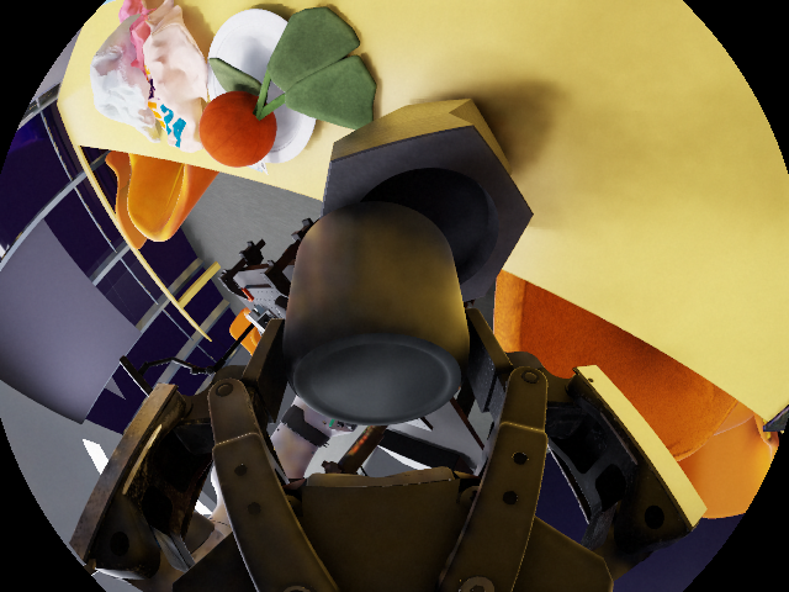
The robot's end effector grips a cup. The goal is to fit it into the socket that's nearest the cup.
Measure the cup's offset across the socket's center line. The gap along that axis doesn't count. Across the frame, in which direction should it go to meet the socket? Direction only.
right

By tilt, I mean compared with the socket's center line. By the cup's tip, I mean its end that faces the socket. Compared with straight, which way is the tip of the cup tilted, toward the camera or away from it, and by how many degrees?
Away from the camera, 7°

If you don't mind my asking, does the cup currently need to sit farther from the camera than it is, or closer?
closer

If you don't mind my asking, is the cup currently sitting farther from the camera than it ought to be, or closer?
farther

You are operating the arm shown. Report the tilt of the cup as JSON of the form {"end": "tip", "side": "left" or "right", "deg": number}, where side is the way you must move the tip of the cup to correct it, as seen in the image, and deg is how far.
{"end": "tip", "side": "left", "deg": 2}
